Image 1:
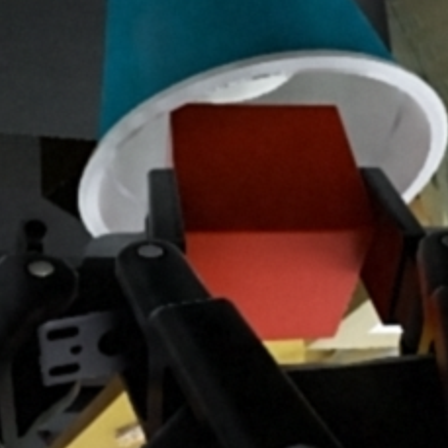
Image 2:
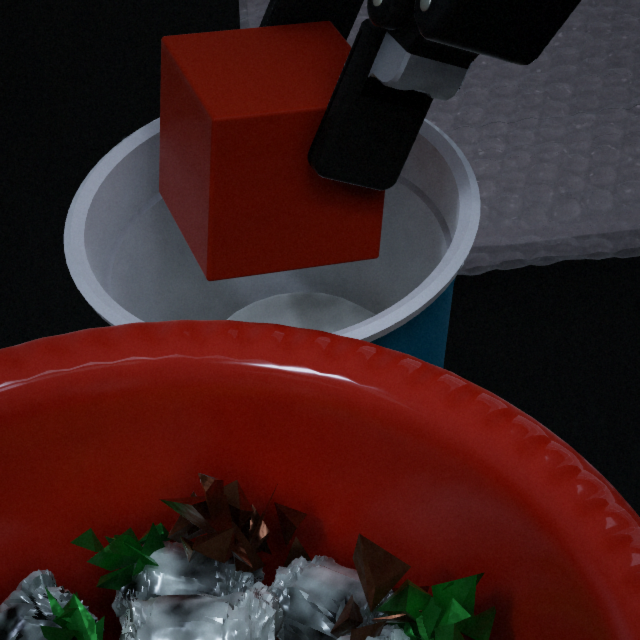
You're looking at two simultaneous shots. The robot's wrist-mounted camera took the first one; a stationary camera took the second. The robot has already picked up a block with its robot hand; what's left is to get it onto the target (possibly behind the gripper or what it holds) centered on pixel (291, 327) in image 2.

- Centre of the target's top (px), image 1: [242, 75]
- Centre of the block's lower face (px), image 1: [244, 164]
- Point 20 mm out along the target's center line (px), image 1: [256, 127]
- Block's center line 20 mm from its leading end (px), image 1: [253, 218]
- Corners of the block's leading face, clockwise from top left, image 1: [169, 100], [337, 103], [307, 217], [160, 217]
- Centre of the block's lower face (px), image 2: [266, 225]
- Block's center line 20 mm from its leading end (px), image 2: [270, 154]
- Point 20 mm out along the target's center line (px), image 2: [283, 271]
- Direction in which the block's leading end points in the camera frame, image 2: [-0.06, 0.83, 0.56]
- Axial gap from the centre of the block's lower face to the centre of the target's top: 31 mm
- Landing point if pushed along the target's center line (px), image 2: [279, 316]
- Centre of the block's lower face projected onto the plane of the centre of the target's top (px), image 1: [224, 79]
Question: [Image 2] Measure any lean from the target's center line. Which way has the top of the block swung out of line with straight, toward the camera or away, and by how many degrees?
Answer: Away from the camera, 9°
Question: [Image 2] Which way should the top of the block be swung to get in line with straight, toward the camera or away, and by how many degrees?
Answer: Toward the camera, 9°
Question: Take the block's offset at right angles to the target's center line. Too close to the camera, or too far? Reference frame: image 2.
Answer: Too far.
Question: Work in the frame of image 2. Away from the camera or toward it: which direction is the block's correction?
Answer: Toward the camera.
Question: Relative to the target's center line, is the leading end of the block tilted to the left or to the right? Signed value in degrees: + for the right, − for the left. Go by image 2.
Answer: -10
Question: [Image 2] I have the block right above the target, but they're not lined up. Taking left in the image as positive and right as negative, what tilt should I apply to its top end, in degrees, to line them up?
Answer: 10°
